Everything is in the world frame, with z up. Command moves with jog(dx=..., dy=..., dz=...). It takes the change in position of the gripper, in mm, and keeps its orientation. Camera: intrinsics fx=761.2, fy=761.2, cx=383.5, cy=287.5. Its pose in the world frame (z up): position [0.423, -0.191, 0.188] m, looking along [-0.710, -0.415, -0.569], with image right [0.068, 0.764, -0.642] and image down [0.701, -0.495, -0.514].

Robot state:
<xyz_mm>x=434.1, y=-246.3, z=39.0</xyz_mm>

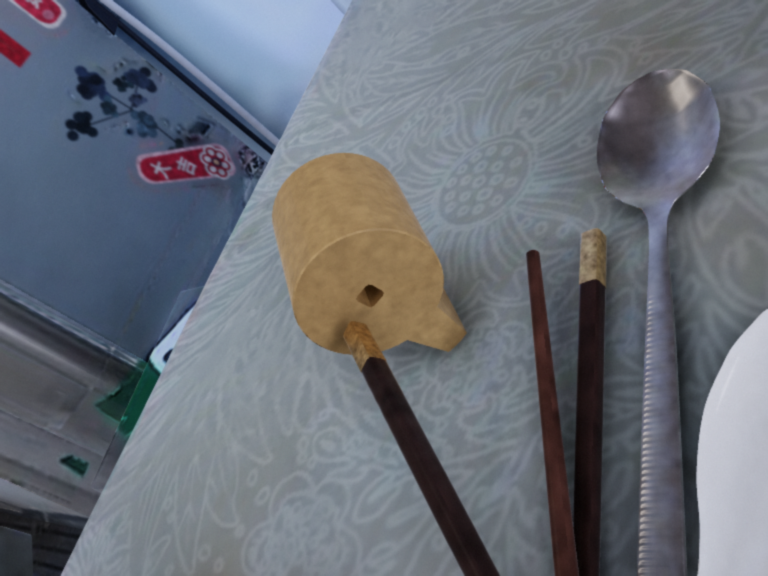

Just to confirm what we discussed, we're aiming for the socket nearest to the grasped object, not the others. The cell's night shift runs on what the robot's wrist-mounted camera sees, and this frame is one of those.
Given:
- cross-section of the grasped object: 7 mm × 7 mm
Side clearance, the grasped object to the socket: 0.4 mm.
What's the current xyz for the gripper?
x=434.1, y=-246.3, z=39.0
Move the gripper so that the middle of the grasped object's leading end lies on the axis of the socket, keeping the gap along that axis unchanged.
jog(dx=-2.4, dy=10.3, dz=1.4)
